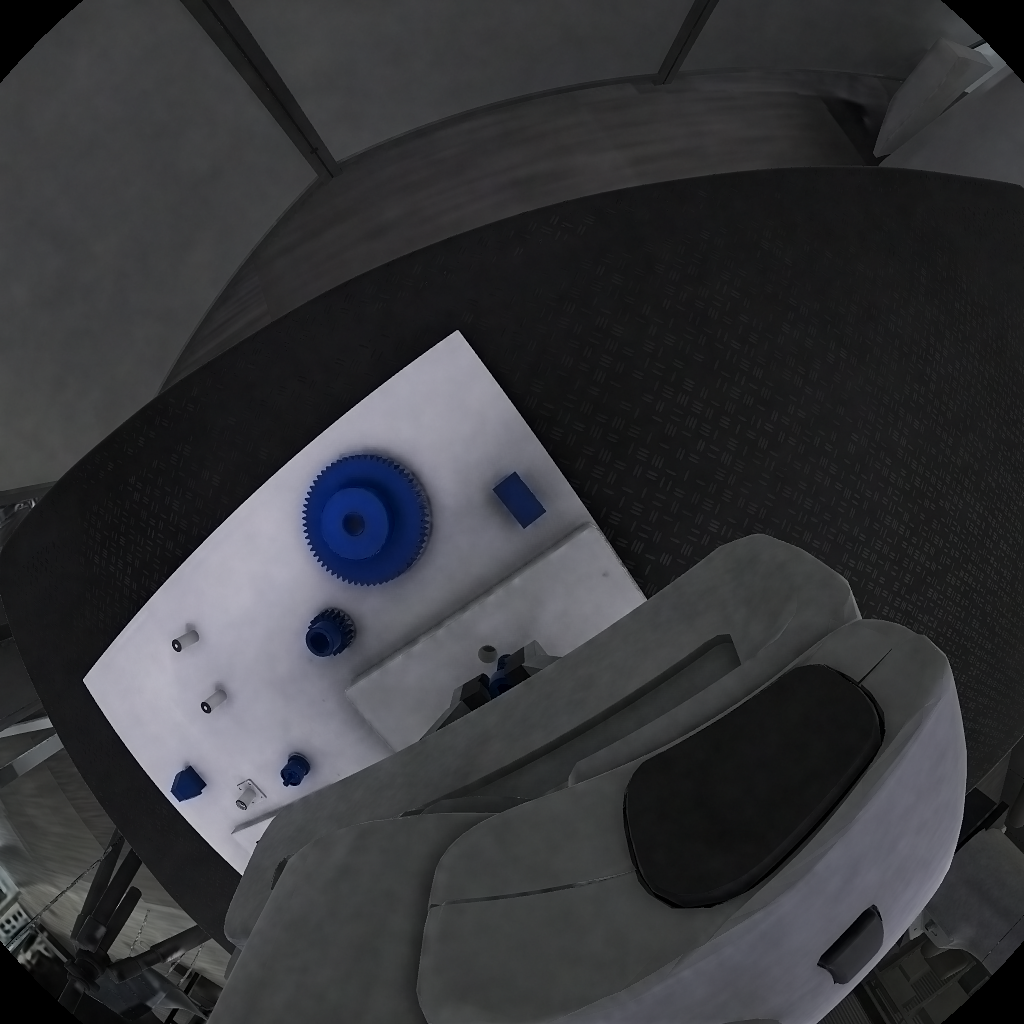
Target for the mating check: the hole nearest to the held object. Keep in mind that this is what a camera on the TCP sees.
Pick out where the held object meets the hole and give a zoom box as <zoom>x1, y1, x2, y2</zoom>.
<zoom>460, 610, 570, 720</zoom>
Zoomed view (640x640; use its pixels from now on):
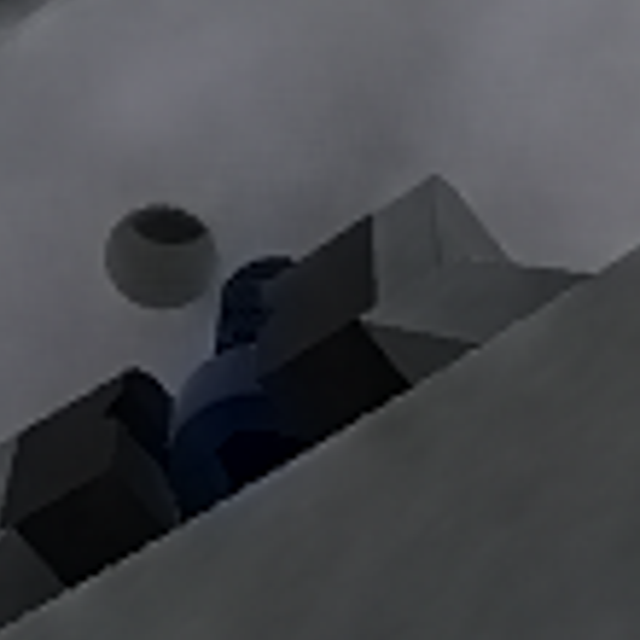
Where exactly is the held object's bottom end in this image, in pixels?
(274, 302)
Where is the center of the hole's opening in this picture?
(161, 258)
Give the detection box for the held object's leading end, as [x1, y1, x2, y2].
[221, 254, 327, 349]
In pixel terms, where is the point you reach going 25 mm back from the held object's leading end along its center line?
(261, 455)
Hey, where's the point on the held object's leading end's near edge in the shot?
(279, 253)
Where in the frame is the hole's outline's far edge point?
(156, 308)
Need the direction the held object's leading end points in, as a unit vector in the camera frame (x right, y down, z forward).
[0.02, -0.11, 0.99]
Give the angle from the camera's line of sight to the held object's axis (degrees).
25.3°
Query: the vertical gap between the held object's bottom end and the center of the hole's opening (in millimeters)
10.8 mm
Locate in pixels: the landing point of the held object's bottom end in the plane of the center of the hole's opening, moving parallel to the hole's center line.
(277, 248)
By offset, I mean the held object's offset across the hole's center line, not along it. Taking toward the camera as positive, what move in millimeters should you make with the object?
-2.0 mm
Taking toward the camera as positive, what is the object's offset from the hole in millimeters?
2.0 mm
